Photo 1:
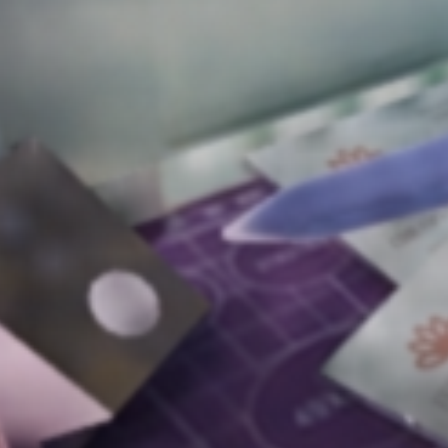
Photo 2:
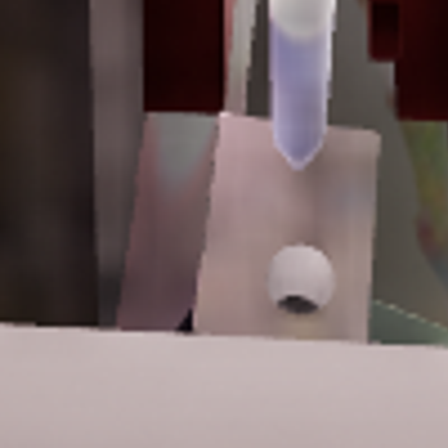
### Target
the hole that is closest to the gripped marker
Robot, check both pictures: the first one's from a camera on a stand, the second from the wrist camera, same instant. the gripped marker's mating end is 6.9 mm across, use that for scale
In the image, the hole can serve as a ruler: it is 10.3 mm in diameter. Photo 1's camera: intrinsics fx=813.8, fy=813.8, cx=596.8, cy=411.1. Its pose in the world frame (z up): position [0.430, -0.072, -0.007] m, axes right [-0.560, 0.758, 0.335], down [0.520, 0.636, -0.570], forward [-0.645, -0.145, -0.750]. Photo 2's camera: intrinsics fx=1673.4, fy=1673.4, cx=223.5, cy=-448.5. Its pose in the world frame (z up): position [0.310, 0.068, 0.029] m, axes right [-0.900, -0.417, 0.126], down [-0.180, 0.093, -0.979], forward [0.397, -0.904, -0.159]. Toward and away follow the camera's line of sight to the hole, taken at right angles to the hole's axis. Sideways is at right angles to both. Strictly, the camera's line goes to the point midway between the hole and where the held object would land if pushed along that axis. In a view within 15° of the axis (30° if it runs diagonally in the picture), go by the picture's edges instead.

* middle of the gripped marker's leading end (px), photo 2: (297, 164)
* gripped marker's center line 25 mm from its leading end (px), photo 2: (299, 104)
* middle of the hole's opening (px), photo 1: (125, 303)
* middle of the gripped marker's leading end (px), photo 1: (227, 234)
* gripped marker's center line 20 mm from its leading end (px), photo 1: (334, 203)

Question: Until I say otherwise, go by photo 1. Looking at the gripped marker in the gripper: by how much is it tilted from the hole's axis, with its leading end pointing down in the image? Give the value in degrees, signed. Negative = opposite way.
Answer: -6
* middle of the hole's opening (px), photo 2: (300, 279)
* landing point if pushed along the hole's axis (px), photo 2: (290, 258)
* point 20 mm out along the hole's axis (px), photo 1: (192, 271)
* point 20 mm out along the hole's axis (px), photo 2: (304, 228)

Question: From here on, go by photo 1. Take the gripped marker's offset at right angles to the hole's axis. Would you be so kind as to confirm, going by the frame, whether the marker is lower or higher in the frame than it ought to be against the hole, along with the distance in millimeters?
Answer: Higher, 2.3 mm

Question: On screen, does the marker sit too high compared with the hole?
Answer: Yes
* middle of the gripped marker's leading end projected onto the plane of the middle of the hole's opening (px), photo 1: (102, 297)

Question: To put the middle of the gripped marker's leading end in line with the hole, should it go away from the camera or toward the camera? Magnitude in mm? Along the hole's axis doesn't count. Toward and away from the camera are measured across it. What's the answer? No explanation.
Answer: 2.5 mm away
